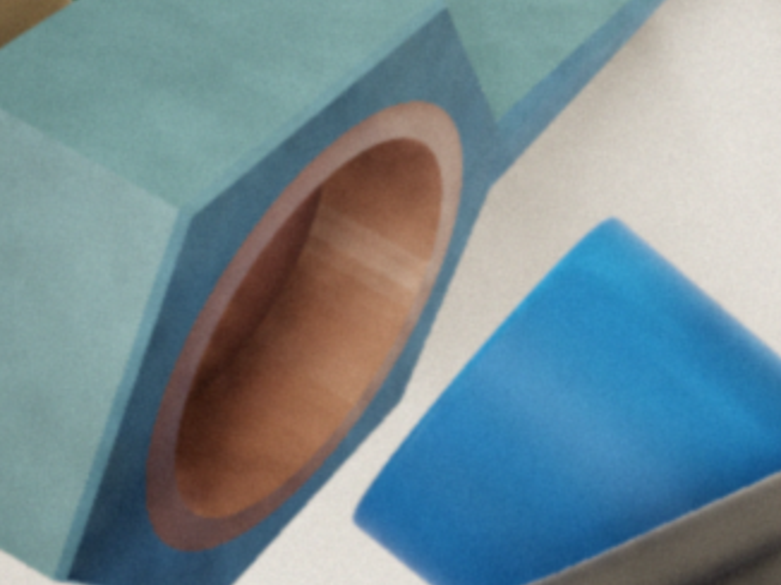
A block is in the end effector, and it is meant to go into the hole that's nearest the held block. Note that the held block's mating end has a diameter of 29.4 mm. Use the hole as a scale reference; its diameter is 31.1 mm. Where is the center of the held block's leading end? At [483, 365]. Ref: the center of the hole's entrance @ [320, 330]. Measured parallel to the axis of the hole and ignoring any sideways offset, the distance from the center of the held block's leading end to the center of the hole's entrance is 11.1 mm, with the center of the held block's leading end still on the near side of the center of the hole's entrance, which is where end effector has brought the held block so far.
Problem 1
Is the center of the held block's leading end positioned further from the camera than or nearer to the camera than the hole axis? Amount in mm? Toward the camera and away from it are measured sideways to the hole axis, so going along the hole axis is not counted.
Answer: 2 mm further
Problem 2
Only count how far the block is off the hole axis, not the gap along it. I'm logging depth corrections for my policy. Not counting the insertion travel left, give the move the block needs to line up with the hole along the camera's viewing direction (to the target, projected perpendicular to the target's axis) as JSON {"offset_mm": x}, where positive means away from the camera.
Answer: {"offset_mm": -2}
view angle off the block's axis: 86°
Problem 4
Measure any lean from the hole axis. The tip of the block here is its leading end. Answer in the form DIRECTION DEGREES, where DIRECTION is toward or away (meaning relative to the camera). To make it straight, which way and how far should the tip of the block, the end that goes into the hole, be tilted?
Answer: away 12
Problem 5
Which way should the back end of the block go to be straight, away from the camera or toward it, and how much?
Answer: Toward the camera, 12 degrees.
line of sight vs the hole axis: 69°
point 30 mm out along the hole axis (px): [676, 534]
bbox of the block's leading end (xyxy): [348, 213, 612, 519]
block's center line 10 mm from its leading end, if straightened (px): [599, 431]
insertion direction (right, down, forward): [-0.87, -0.49, 0.09]
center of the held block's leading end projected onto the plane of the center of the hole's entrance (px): [356, 293]
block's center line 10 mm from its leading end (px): [587, 452]
